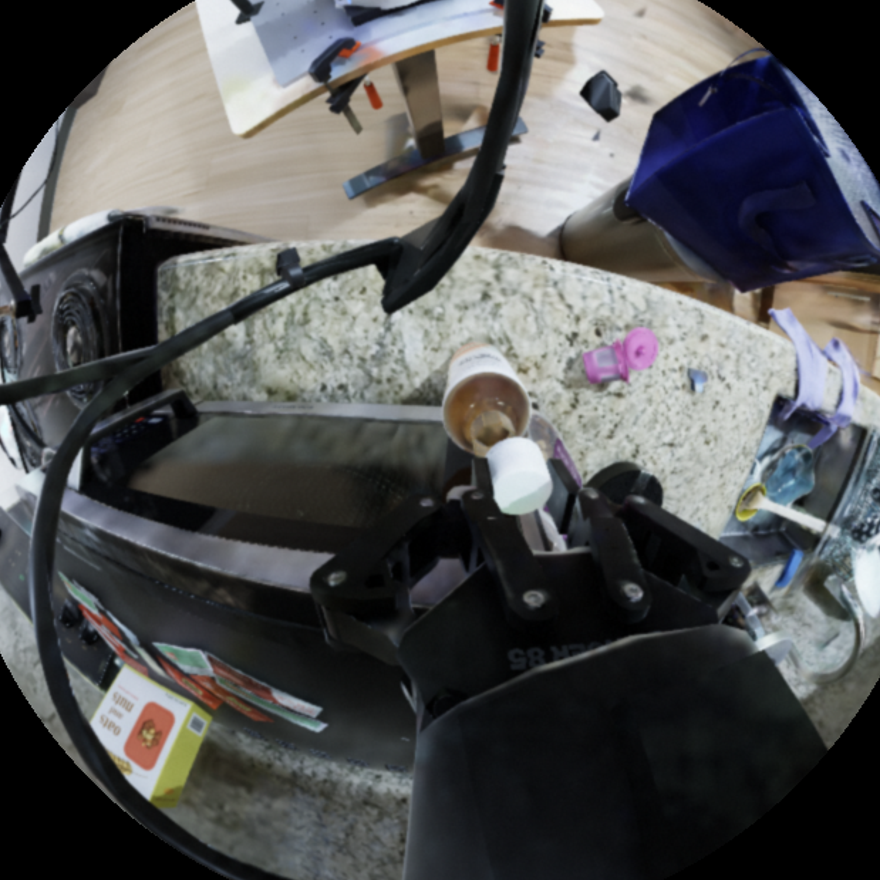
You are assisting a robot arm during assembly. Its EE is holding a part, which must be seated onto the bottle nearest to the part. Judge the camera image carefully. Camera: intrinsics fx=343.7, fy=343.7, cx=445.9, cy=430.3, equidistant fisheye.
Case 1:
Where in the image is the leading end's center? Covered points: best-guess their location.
[513, 461]

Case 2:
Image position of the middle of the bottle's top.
[495, 444]

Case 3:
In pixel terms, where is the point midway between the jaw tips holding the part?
[514, 475]

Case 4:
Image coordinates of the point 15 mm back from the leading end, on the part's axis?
[516, 481]

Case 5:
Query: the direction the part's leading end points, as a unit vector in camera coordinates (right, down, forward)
[0.04, -0.56, 0.83]

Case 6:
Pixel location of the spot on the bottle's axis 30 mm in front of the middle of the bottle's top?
[501, 469]

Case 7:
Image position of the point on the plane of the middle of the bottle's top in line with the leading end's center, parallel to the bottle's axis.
[509, 448]

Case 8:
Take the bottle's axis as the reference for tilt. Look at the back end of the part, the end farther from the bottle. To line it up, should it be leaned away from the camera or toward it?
Toward it

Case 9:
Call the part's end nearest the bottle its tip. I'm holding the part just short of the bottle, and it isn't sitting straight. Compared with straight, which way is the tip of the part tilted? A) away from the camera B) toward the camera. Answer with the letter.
B

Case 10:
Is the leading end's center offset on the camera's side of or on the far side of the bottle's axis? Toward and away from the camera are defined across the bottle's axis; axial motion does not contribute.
Far side

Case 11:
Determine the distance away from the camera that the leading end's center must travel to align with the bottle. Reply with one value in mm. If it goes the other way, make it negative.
-4.7
